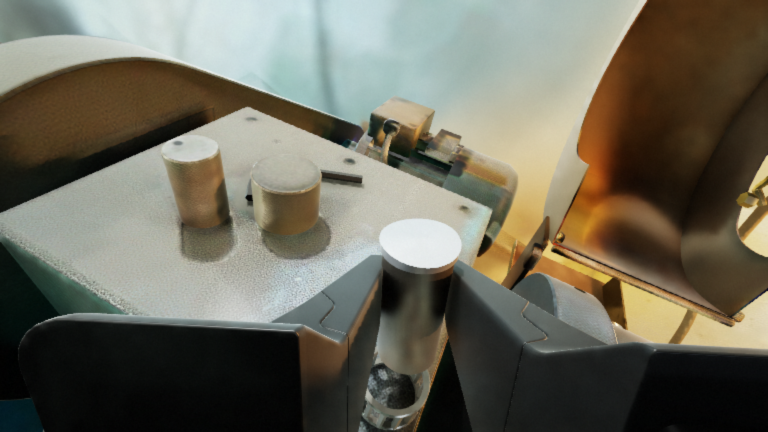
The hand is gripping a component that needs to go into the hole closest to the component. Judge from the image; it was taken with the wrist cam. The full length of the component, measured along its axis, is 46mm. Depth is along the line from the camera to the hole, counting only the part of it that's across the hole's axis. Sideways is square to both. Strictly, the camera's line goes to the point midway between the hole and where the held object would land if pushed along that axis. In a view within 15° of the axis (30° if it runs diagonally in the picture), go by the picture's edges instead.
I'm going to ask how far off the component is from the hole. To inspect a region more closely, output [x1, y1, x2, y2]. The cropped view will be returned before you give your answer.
[260, 140, 550, 430]
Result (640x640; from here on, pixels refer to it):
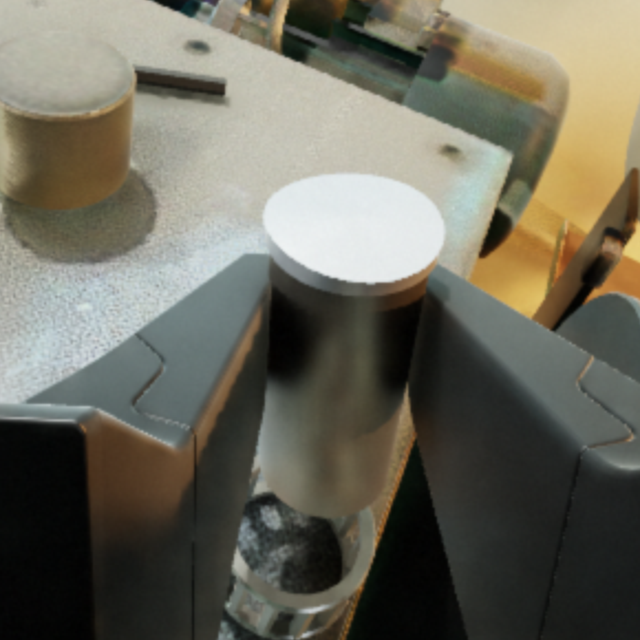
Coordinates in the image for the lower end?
[323, 459]
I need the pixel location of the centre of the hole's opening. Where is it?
[297, 521]
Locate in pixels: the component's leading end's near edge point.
[297, 513]
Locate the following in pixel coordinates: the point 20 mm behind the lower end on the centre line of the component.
[335, 368]
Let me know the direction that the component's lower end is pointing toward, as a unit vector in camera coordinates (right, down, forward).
[-0.04, 0.84, 0.54]
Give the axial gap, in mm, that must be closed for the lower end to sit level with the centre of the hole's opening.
7.5 mm
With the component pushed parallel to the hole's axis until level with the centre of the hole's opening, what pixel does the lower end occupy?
[313, 482]
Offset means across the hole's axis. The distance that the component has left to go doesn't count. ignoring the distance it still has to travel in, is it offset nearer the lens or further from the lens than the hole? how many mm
further from the lens, 6.9 mm
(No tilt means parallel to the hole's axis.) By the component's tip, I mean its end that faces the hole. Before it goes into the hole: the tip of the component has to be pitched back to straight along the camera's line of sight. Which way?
Away from the lens
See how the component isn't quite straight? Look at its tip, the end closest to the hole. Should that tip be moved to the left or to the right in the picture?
Left
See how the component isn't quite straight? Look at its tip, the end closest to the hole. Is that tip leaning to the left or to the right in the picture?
Right
